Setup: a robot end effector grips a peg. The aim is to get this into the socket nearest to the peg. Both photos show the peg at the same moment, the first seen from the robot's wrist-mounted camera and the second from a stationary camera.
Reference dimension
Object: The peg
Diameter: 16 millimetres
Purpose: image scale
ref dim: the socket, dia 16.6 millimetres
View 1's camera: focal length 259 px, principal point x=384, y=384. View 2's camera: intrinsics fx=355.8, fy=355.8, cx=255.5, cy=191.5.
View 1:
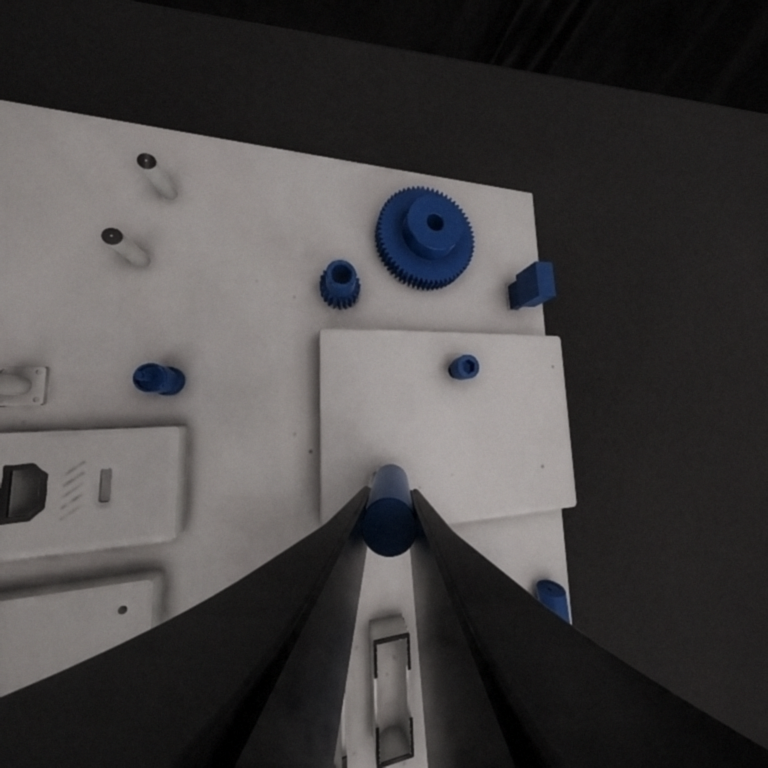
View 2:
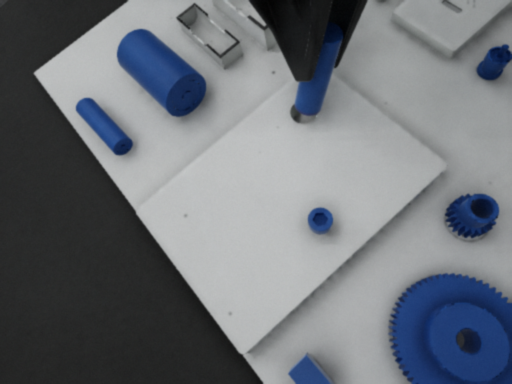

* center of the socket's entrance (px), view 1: x=384, y=484
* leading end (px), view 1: x=391, y=481
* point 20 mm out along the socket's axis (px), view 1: x=394, y=496
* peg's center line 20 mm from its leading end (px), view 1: x=390, y=494
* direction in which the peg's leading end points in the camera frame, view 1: [0.04, 0.11, 0.99]
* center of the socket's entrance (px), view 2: x=303, y=111
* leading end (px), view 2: x=307, y=105
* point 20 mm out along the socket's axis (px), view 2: x=302, y=92
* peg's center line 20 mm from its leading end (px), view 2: x=314, y=80
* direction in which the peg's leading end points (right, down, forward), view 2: [-0.04, 0.47, 0.88]
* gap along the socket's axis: 11.9 mm
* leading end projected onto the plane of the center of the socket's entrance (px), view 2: x=308, y=116
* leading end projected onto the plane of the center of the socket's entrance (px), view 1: x=385, y=475
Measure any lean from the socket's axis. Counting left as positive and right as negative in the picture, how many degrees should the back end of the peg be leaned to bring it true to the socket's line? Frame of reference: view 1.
-15°
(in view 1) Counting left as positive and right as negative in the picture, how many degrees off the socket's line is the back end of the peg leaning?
15°
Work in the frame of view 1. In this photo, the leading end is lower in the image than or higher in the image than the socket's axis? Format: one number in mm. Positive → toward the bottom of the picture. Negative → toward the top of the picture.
-4.5
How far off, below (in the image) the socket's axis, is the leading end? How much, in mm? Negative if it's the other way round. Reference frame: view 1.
-4.5
